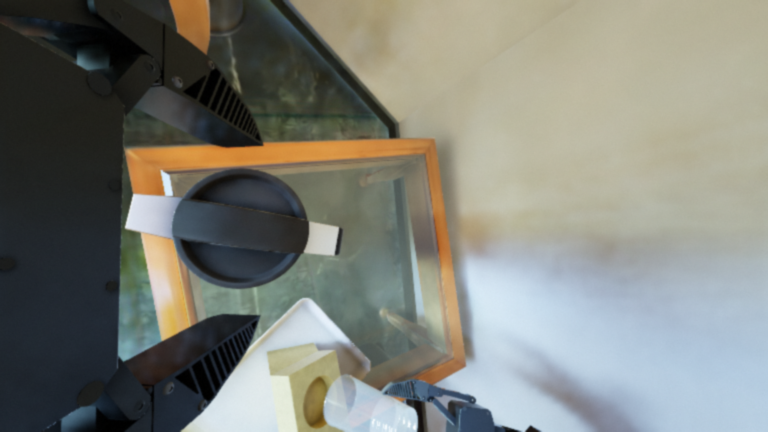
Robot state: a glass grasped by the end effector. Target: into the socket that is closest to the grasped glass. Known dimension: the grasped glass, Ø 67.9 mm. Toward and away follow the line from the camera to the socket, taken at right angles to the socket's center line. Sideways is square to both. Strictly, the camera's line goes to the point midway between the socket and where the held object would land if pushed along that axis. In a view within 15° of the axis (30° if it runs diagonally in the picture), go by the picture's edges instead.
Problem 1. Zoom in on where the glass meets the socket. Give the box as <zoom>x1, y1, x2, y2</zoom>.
<zoom>290, 262, 460, 432</zoom>
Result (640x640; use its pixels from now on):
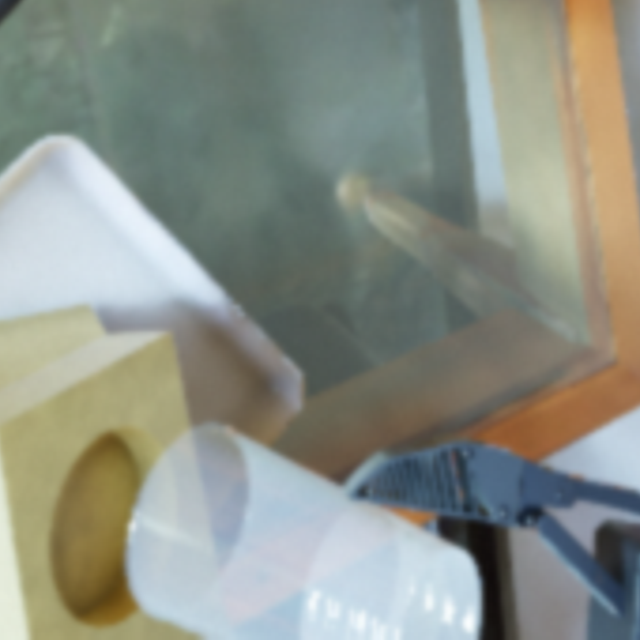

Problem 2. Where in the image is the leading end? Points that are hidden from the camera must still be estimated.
(191, 517)

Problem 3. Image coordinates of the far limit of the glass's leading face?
(246, 521)

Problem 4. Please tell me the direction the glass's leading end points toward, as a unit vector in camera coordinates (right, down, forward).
[-0.78, 0.10, 0.62]

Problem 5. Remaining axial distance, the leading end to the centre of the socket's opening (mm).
35.1 mm

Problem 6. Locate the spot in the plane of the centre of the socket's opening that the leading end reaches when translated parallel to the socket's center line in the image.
(132, 512)

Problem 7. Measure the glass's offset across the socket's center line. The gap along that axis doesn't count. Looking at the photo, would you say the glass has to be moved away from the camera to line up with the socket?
No

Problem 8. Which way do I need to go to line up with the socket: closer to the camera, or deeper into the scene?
Closer to the camera.
